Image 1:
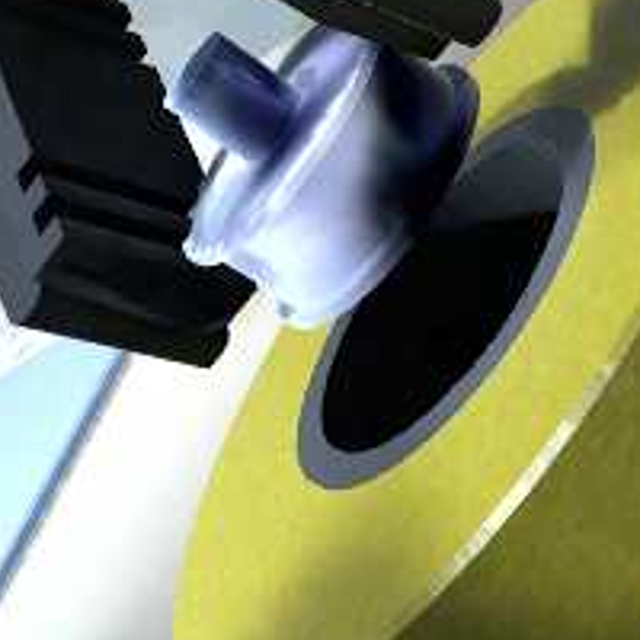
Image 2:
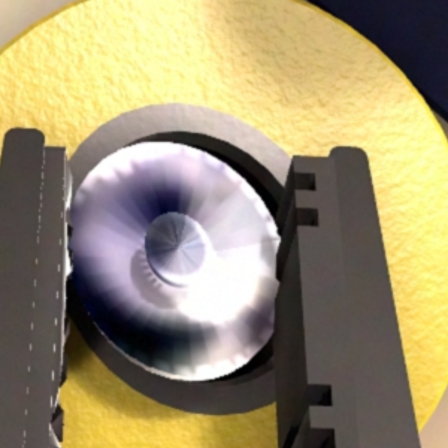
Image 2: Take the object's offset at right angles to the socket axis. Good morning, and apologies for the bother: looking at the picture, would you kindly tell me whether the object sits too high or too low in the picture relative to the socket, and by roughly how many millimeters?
Too low, by 1.6 mm
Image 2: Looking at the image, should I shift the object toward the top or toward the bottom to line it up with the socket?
Shift it toward the top of the image.
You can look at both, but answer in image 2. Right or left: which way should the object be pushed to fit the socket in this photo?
It should be pushed to the right.
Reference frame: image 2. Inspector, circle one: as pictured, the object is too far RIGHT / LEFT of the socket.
Left
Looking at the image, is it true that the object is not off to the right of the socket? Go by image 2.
Yes
